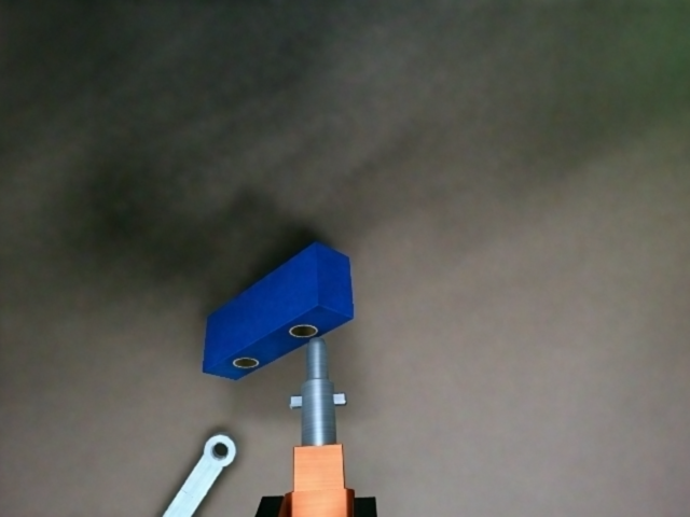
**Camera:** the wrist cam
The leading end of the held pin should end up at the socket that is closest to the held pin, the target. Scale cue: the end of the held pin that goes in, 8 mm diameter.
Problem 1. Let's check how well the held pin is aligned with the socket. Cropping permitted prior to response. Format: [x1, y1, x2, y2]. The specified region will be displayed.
[280, 300, 390, 410]
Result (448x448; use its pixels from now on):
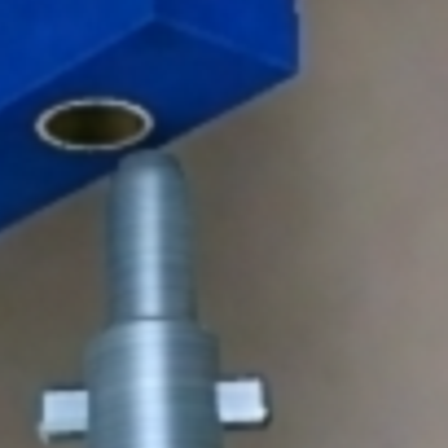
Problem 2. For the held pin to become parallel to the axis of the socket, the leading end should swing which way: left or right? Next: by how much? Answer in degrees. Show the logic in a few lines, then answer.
Leading end at (148, 161)
20 mm back along its center line: (153, 365)
If it were straight, that would be at (155, 368)
The difference has a component of 2.8 px left
At about 11.29 px/mm, that's 2.8 / 11.29 = 0.2 mm
Its back end leans asin(0.2 / 20) = 1° that way, so its leading end points right
=> left, 1°
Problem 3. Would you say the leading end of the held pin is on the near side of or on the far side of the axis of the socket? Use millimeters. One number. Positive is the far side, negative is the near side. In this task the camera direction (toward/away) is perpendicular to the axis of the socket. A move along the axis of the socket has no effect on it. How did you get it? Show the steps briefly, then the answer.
Leading end at (148, 161), socket at (94, 125)
Gap along the axis ≈ 3.1 mm
Pushed straight in, it lands at (147, 131)
Its miss has a component of 8.2 px to the far side
Scale that way ≈ 4.57 px/mm
Offset = 8.2 / 4.57 = 1.8 mm
=> +1.8
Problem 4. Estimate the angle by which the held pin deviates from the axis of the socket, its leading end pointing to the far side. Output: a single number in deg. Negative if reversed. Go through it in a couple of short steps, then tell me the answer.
Leading end at (148, 161)
20 mm back along its center line: (153, 365)
If it were straight, that would be at (155, 368)
The difference has a component of 3.2 px to the near side
At about 3.78 px/mm, that's 3.2 / 3.78 = 0.8 mm
Its back end leans asin(0.8 / 20) = 2° that way, so its leading end points to the far side
=> +2
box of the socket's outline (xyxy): [44, 103, 144, 146]
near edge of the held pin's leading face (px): (148, 145)
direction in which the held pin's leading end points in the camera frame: [-0.05, -0.81, 0.59]
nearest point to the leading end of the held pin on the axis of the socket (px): (95, 155)
